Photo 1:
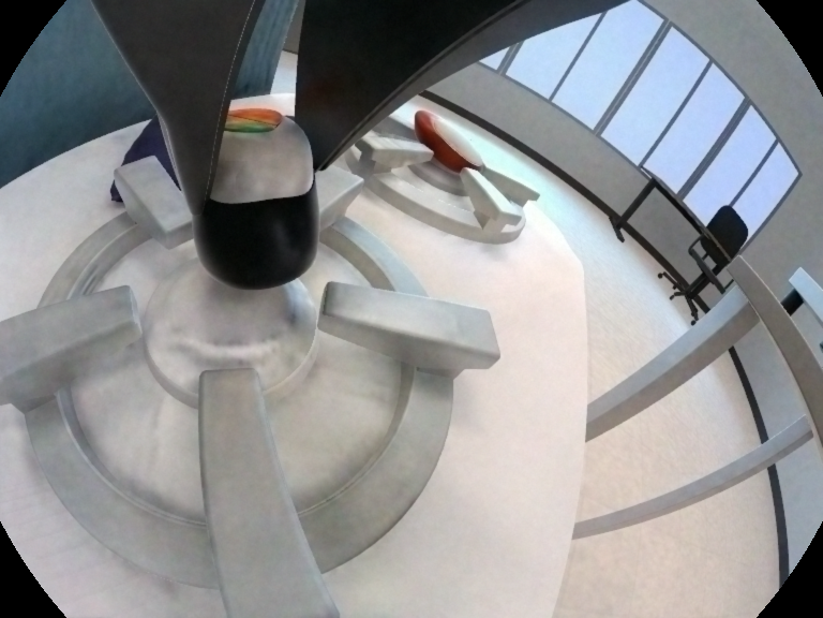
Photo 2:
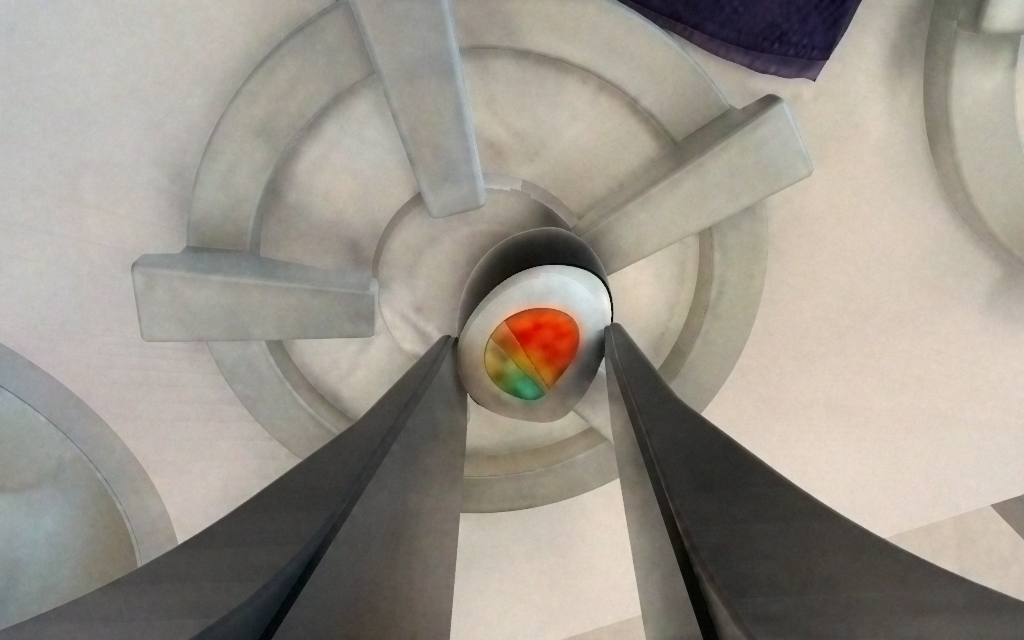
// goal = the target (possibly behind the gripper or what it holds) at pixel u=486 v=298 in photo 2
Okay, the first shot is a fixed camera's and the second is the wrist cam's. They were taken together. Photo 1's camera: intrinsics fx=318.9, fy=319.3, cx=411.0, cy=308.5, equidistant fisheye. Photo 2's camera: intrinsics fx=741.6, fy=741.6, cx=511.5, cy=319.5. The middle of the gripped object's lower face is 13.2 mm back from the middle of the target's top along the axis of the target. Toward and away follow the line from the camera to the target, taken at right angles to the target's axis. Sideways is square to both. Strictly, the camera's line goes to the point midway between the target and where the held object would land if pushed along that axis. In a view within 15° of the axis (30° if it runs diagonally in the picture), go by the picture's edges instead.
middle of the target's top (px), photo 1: (228,302)
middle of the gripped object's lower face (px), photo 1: (255,242)
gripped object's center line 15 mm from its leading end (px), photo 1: (256,186)
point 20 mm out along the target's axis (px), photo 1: (226,239)
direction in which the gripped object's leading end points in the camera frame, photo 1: [-0.30, 0.67, 0.68]
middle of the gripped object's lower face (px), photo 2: (532,305)
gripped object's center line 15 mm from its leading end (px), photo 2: (537,333)
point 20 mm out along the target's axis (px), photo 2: (489,341)
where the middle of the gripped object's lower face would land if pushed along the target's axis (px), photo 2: (526,280)
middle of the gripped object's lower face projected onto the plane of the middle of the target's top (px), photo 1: (252,280)
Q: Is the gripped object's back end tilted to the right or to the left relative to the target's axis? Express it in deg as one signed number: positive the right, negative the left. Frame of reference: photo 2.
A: -1
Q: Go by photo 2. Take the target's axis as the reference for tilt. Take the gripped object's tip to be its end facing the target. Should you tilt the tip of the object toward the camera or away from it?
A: toward
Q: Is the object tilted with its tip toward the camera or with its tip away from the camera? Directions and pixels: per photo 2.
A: It's tilted 5° with its tip away from the camera.
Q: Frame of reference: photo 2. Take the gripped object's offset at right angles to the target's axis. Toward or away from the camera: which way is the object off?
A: Toward the camera
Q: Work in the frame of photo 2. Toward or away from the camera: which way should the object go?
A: Away from the camera
